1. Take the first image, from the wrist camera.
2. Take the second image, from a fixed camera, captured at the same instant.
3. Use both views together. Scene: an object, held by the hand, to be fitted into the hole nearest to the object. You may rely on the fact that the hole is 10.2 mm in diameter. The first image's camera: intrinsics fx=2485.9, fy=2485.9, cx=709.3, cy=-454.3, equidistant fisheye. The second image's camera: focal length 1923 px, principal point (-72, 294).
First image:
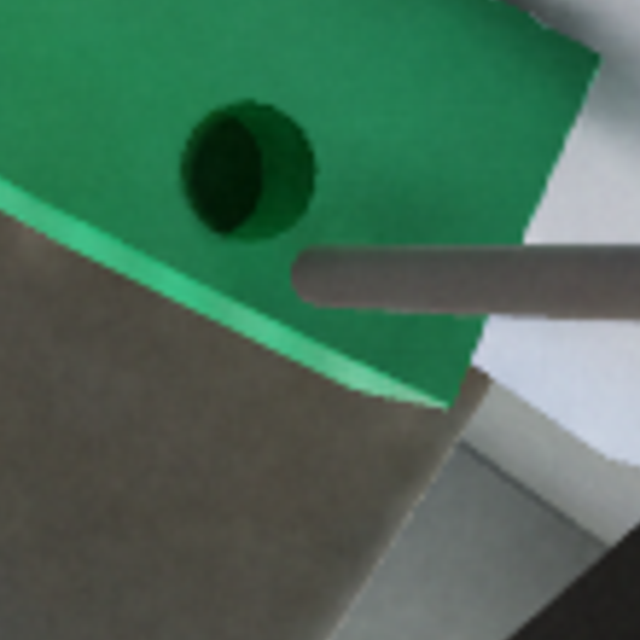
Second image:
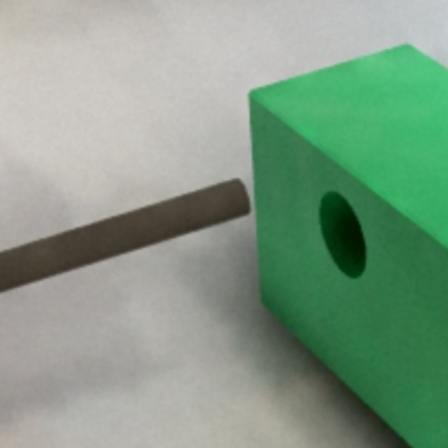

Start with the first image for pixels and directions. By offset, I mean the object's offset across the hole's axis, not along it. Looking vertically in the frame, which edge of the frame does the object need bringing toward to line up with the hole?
The top edge
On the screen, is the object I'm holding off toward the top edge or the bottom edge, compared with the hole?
bottom
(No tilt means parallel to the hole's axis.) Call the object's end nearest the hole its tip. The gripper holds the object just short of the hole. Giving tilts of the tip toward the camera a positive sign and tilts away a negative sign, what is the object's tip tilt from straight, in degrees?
+6°
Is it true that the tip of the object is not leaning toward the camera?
No
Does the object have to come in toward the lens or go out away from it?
in
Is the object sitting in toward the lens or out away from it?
out
